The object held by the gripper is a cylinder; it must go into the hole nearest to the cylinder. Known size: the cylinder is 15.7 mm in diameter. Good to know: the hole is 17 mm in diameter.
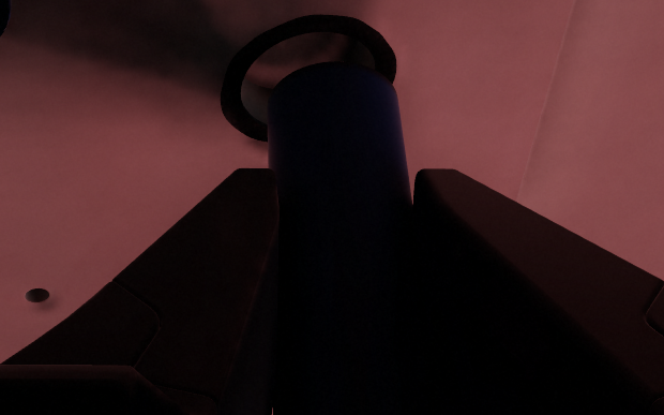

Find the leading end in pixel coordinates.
(332, 103)
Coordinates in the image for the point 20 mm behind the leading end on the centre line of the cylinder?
(343, 243)
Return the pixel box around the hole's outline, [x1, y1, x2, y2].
[240, 31, 376, 132]
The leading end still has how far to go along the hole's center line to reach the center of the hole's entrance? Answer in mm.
3.9 mm
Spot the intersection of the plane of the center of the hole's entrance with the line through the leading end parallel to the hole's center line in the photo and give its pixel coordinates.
(324, 81)
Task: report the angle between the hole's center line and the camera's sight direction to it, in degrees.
46.2
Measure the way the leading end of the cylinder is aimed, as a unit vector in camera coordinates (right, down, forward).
[0.01, -0.73, 0.69]
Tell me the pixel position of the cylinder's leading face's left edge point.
(268, 115)
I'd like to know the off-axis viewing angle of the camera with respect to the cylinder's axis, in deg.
48.5
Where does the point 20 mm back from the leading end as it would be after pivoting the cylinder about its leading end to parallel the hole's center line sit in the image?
(376, 235)
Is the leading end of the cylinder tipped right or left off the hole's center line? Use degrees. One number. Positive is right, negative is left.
+10.6
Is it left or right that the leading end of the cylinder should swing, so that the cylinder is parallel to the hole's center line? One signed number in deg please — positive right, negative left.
-10.6
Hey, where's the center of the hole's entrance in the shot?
(309, 84)
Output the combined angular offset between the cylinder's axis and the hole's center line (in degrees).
10.6
